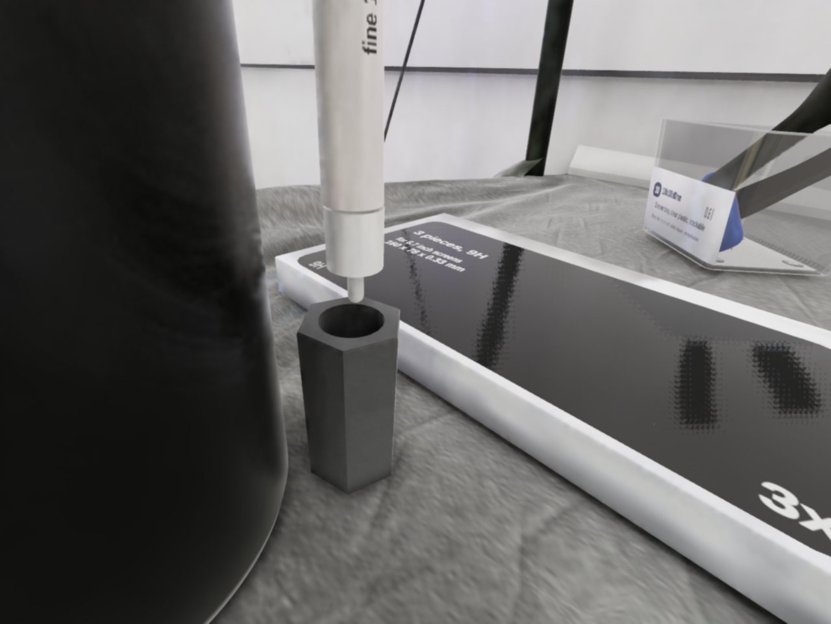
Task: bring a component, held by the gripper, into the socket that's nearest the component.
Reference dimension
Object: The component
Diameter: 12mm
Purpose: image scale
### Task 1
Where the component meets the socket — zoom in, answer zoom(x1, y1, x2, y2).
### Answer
zoom(200, 90, 510, 400)
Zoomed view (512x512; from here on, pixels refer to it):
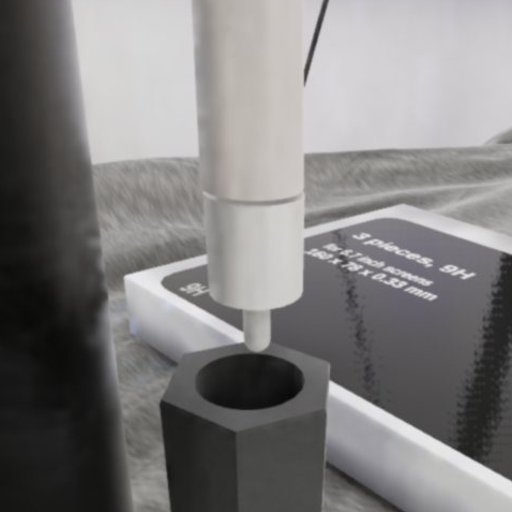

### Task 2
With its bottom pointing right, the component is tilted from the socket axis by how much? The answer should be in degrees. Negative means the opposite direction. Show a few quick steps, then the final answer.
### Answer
Bottom at [257, 350]
30 mm back along its center line: [252, 113]
If it were straight, that would be at [254, 113]
The difference has a component of 2.0 px left
At about 9.1 px/mm, that's 2.0 / 9.1 = 0.2 mm
Its rear end leans asin(0.2 / 30) = 0° that way
Final answer: 0

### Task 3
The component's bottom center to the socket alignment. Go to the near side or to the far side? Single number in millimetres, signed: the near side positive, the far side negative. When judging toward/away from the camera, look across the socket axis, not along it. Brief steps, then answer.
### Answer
Bottom at [257, 350], socket at [250, 379]
Gap along the axis ≈ 3.0 mm
Pushed straight in, it lands at [257, 369]
Its miss has a component of 9.8 px to the far side
Scale that way ≈ 3.79 px/mm
Offset = 9.8 / 3.79 = 2.6 mm
Final answer: 2.6
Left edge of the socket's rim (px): [194, 380]
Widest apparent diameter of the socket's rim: 110 px
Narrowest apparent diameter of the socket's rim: 56 px
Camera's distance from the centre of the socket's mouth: 8.7 cm
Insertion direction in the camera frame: [-0.06, 0.86, 0.50]
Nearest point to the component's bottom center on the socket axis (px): [249, 359]
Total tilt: 1°
